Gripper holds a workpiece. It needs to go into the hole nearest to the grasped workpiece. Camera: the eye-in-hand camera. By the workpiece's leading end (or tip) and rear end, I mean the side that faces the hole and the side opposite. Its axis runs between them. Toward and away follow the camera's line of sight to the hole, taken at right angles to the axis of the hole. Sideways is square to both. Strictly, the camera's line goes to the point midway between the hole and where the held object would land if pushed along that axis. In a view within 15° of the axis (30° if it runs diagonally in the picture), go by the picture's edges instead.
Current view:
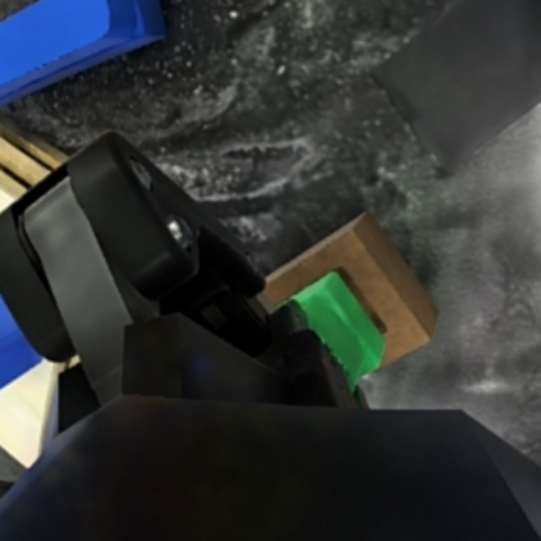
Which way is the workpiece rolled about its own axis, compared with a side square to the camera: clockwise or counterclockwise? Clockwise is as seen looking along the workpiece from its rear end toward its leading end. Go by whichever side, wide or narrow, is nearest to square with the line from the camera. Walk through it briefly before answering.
Across its leading end, its midline runs from [263, 314] to [314, 383]
Square to the camera, that would run from [252, 325] to [326, 372]
So it's rolled about 24° clockwise
Final answer: clockwise
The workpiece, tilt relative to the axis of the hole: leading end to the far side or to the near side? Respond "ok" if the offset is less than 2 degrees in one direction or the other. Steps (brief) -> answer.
Leading end at [289, 349]
10 mm back along its center line: [281, 361]
If it were straight, that would be at [279, 362]
The difference has a component of 2.5 px to the near side
At about 2.3 px/mm, that's 2.5 / 2.3 = 1.1 mm
Its rear end leans asin(1.1 / 10) = 6° that way, so its leading end points to the far side
Final answer: far side
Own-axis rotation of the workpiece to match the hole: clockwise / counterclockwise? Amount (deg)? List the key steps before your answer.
Across its leading end, its midline runs from [263, 314] to [314, 383]
Matched to the hole, that would run from [263, 314] to [314, 382]
So it's rolled about 0°
Final answer: 0 degrees
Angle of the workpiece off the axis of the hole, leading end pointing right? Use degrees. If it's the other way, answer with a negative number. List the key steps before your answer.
Leading end at [289, 349]
10 mm back along its center line: [281, 361]
If it were straight, that would be at [279, 362]
The difference has a component of 1.2 px right
At about 2.91 px/mm, that's 1.2 / 2.91 = 0.4 mm
Its rear end leans asin(0.4 / 10) = 2° that way, so its leading end points left
Final answer: -2
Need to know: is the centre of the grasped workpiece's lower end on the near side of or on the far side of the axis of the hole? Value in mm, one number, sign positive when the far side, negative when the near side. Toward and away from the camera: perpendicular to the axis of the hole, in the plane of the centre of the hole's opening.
-9.9
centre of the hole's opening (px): [303, 333]
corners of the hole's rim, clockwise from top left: [226, 334], [341, 264], [389, 331], [270, 392]
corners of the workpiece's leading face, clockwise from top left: [201, 352], [335, 269], [387, 342], [249, 416]
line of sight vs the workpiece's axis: 29 degrees
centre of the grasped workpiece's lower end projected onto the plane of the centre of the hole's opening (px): [314, 316]
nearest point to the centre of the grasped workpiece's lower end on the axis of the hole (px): [277, 367]
